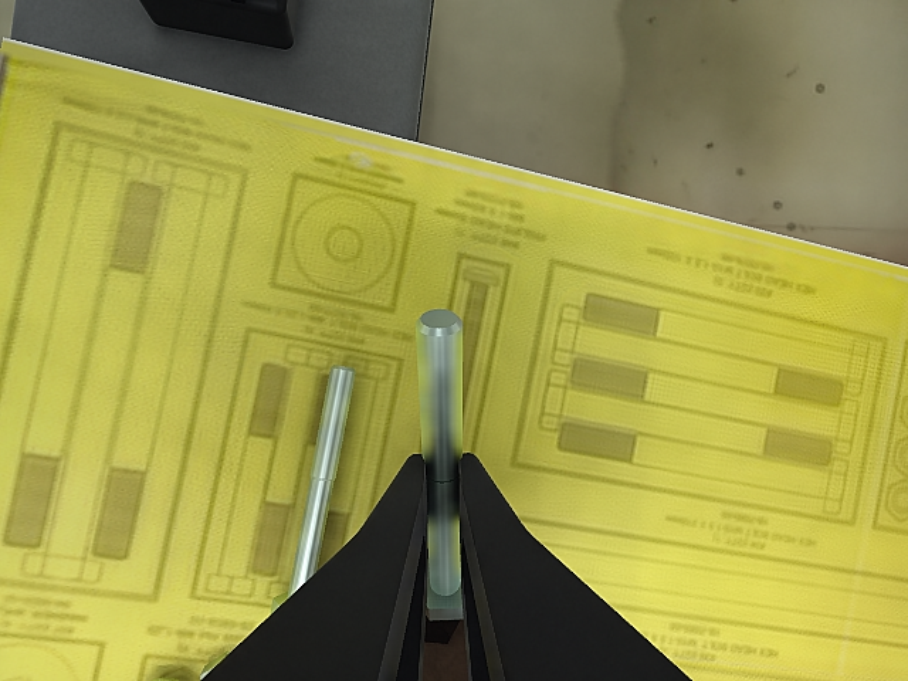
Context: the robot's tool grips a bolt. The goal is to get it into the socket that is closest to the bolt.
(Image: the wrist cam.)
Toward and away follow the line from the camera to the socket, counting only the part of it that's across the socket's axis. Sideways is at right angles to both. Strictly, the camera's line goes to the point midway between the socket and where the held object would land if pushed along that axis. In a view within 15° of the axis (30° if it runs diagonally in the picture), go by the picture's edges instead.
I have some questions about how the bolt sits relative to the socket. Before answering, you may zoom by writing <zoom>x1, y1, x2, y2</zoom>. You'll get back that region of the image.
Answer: <zoom>320, 350, 630, 660</zoom>
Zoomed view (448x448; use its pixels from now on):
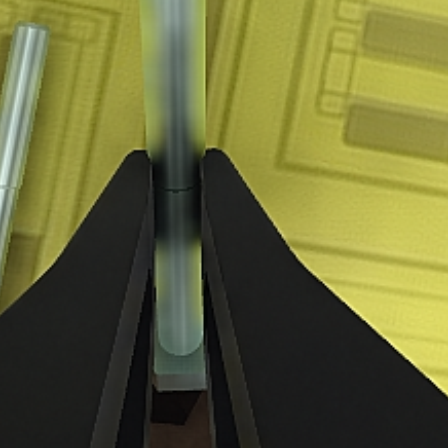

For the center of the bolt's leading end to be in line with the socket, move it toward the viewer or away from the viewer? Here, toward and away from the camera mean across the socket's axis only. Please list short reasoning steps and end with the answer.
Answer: Leading end at (180, 354), socket at (157, 378)
Gap along the axis ≈ 4.2 mm
Pushed straight in, it lands at (174, 368)
Its miss has a component of 16.3 px away from the viewer
Scale that way ≈ 5.63 px/mm
Offset = 16.3 / 5.63 = 2.9 mm
Final answer: Toward

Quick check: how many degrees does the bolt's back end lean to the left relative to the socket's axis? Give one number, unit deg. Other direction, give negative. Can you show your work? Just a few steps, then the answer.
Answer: Leading end at (180, 354)
50 mm back along its center line: (175, 123)
If it were straight, that would be at (278, 134)
The difference has a component of 97.2 px to the left
At about 7.87 px/mm, that's 97.2 / 7.87 = 12.4 mm
Its back end leans asin(12.4 / 50) = 14° that way, so its leading end points to the right
Final answer: 14
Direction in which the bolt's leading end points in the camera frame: [0.01, 0.83, 0.55]
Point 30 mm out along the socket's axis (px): (207, 262)
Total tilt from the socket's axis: 15 deg
